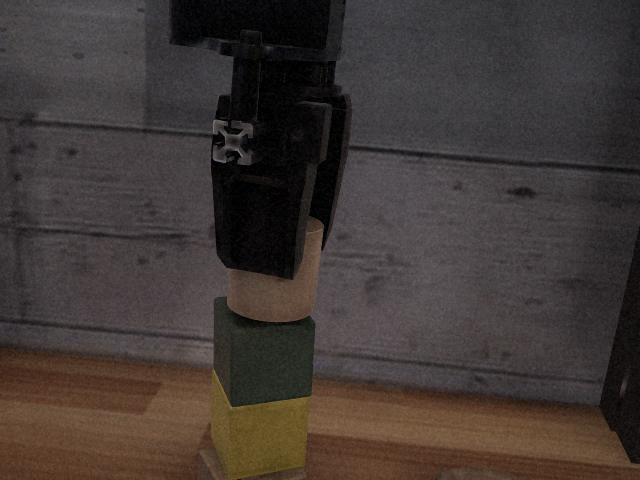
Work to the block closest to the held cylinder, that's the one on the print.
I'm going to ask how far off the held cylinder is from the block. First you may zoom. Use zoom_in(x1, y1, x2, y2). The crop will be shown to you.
zoom_in(180, 200, 420, 440)
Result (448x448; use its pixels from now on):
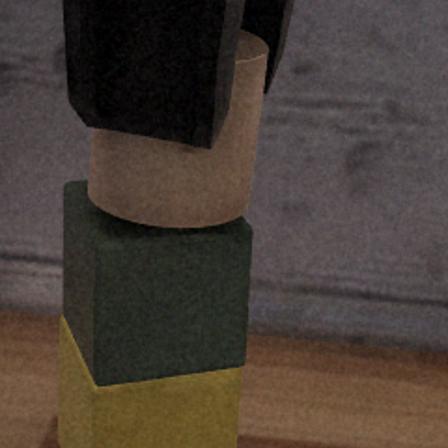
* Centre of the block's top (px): (156, 202)
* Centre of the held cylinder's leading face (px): (168, 195)
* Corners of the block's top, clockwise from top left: (62, 178), (208, 166), (255, 226), (96, 243)
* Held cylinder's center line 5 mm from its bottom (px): (171, 168)
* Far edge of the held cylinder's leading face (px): (169, 167)
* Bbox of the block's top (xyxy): [62, 166, 255, 243]
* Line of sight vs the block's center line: 65°
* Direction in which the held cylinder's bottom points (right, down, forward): [-0.11, 0.96, 0.27]
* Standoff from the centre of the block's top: 3.6 mm
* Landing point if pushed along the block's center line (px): (168, 214)
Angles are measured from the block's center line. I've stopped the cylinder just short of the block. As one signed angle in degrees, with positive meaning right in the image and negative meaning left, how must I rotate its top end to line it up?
-3°
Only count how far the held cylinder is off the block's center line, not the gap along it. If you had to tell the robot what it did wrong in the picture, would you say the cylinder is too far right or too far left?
I'd say it's too far right.
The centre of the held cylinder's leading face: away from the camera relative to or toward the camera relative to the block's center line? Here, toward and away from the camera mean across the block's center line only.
Toward
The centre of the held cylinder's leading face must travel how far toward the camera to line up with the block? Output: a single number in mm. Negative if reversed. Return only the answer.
-5.0
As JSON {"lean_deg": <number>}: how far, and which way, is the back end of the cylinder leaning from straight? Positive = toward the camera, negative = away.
{"lean_deg": -3}
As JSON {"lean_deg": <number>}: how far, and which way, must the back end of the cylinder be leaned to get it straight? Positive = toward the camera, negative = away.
{"lean_deg": 3}
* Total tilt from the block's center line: 4°
